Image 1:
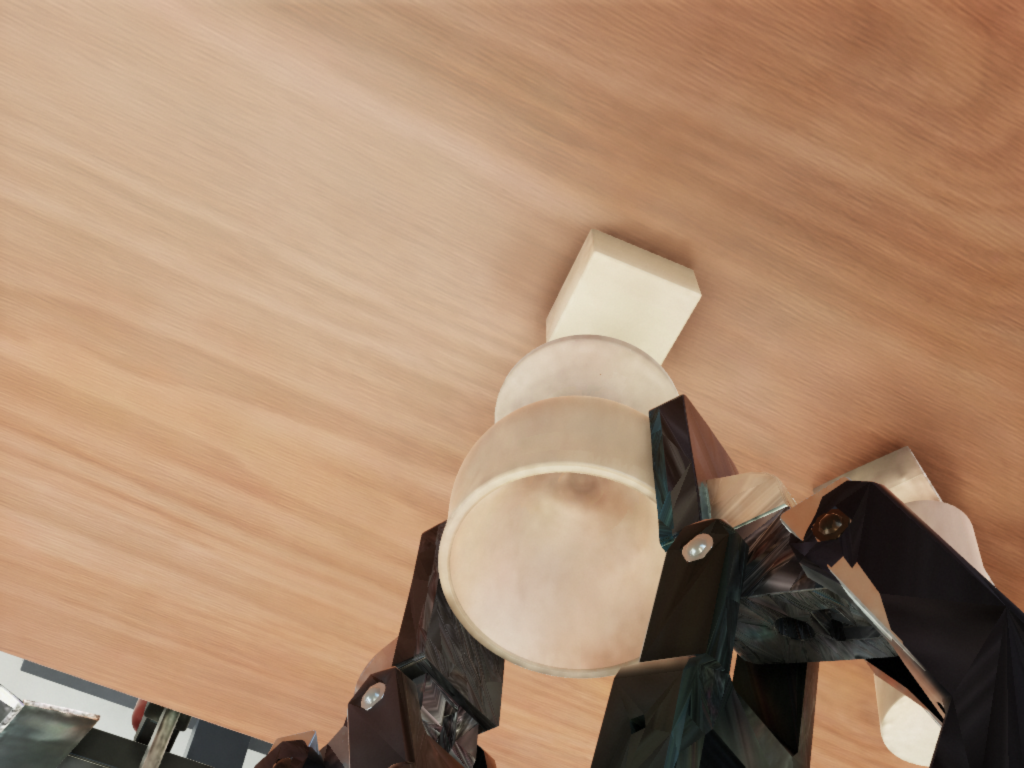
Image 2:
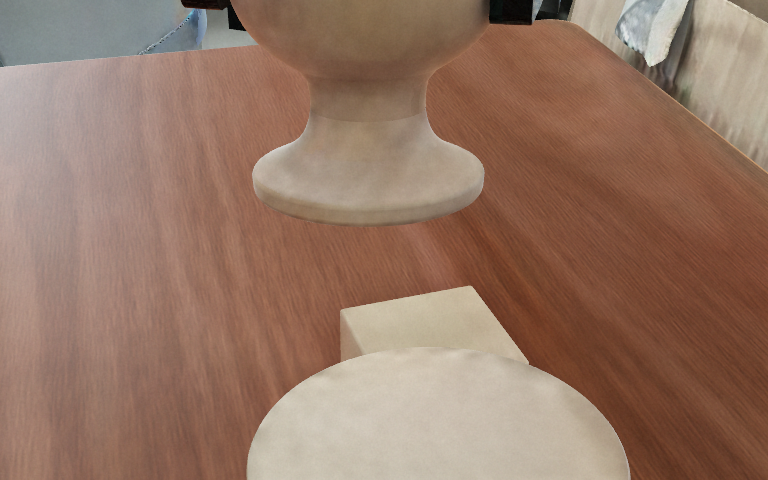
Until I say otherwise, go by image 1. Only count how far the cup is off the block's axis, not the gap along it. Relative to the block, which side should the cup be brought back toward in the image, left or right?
Right

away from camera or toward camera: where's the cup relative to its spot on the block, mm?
away from camera, 6 mm

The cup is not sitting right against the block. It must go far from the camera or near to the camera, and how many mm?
Near to the camera, by 6 mm.

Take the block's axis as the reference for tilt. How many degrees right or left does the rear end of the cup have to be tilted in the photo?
5° right.

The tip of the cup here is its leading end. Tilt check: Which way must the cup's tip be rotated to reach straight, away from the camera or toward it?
The tip must be rotated 6° toward the camera.

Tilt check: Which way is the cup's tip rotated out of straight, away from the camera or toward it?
The tip is rotated 6° away from the camera.

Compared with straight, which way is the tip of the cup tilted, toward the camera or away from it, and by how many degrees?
Away from the camera, 6°
